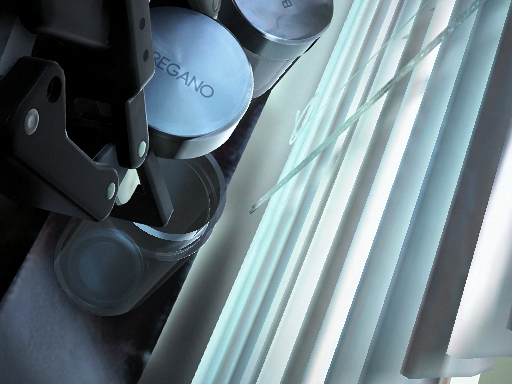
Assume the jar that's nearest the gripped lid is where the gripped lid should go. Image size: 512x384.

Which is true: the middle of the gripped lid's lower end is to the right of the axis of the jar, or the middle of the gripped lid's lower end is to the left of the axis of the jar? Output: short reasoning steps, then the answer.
Bottom at x=169, y=92, jar at x=171, y=184
Gap along the axis ≈ 33.9 mm
Pushed straight on, it lands at x=137, y=140
Its miss has a component of 36.2 px to the left
Scale that way ≈ 3.01 px/mm
Offset = 36.2 / 3.01 = 12.0 mm
Final answer: left
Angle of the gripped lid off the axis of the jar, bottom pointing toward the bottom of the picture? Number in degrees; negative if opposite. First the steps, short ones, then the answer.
Bottom at x=169, y=92
10 mm back along its center line: x=176, y=75
If it were straight, that would be at x=179, y=76
The difference has a component of 0.8 px toward the top of the picture
At about 3.03 px/mm, that's 0.8 / 3.03 = 0.3 mm
Its top leans asin(0.3 / 10) = 2° that way, so its bottom points toward the bottom of the picture
Final answer: 2
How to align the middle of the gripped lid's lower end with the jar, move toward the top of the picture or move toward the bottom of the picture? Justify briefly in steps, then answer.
Bottom at x=169, y=92, jar at x=171, y=184
Gap along the axis ≈ 33.9 mm
Pushed straight on, it lands at x=137, y=140
Its miss has a component of 38.5 px toward the top of the picture
Scale that way ≈ 2.79 px/mm
Offset = 38.5 / 2.79 = 13.8 mm
Final answer: down
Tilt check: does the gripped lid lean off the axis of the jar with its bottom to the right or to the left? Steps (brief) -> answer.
Bottom at x=169, y=92
10 mm back along its center line: x=176, y=75
If it were straight, that would be at x=179, y=76
The difference has a component of 2.9 px to the left
At about 3.4 px/mm, that's 2.9 / 3.4 = 0.9 mm
Its top leans asin(0.9 / 10) = 5° that way, so its bottom points to the right
Final answer: right
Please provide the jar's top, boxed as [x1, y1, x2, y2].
[113, 131, 226, 240]
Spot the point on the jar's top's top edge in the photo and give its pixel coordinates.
x=173, y=131
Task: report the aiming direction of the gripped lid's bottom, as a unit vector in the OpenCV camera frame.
[-0.30, 0.41, 0.86]
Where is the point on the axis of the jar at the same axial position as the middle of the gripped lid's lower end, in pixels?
x=206, y=141
